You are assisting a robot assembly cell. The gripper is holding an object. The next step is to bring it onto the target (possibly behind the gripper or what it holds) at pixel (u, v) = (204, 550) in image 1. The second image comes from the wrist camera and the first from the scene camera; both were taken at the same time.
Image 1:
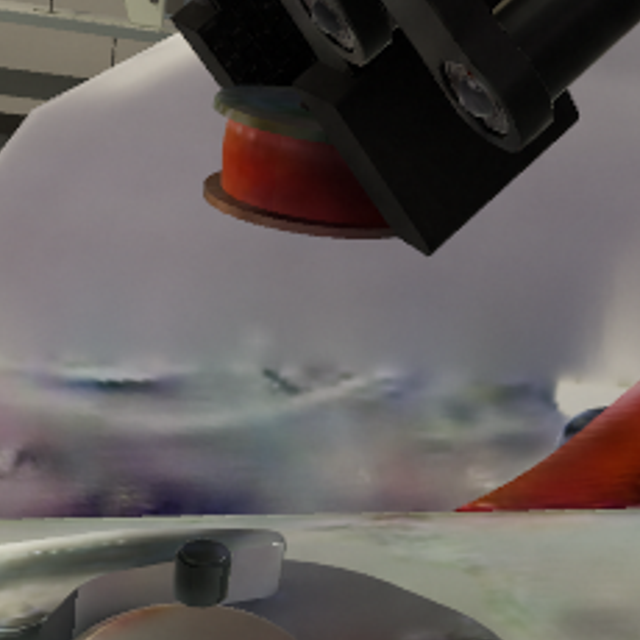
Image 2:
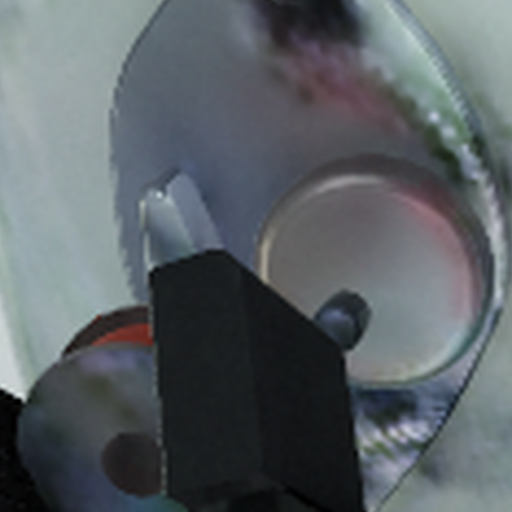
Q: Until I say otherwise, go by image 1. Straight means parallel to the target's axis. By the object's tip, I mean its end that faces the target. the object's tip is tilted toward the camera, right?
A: no
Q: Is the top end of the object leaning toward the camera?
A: Yes
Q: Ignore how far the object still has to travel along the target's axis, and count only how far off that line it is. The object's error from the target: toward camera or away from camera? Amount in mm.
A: Away from camera, 5 mm.
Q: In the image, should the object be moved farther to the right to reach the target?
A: No
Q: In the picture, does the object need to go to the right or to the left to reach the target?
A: It needs to go to the left.
